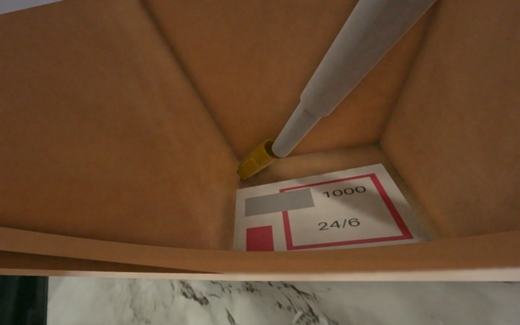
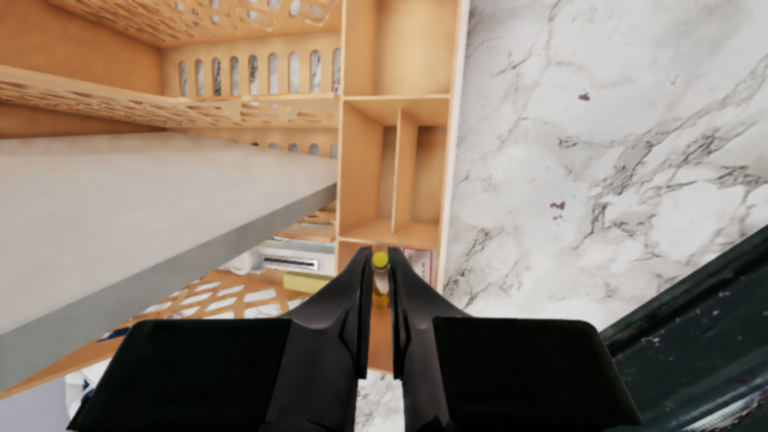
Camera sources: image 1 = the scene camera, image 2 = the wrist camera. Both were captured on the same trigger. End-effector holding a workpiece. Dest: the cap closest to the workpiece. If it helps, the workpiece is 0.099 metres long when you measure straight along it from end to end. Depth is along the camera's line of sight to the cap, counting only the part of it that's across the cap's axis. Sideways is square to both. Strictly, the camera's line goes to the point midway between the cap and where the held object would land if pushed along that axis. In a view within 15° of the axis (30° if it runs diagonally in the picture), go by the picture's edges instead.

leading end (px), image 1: (280, 149)
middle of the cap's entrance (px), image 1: (272, 148)
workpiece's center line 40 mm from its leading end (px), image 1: (355, 51)
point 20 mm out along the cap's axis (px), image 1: (303, 123)
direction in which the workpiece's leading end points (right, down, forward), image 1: [-0.27, 0.43, 0.86]
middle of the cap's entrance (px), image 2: (380, 291)
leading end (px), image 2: (383, 288)
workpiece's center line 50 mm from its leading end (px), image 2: (382, 277)
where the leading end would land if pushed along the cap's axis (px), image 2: (383, 291)
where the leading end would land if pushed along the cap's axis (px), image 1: (273, 154)
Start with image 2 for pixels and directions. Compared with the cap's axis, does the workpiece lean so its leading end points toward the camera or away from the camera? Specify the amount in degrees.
away, 14 deg
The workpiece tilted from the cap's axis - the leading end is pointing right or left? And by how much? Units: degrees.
right, 2 deg
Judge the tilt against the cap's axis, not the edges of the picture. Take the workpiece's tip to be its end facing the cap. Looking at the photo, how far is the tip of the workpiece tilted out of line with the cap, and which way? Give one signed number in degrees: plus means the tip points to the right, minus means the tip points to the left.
2°
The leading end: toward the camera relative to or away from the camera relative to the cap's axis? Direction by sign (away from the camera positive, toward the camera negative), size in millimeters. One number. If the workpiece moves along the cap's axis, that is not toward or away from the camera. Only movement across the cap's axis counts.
0.6
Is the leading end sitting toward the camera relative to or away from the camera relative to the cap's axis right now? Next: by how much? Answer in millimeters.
away, 0.6 mm
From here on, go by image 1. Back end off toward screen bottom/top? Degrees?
Toward screen top, 10°
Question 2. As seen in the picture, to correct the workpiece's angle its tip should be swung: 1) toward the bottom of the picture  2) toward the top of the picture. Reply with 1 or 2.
2
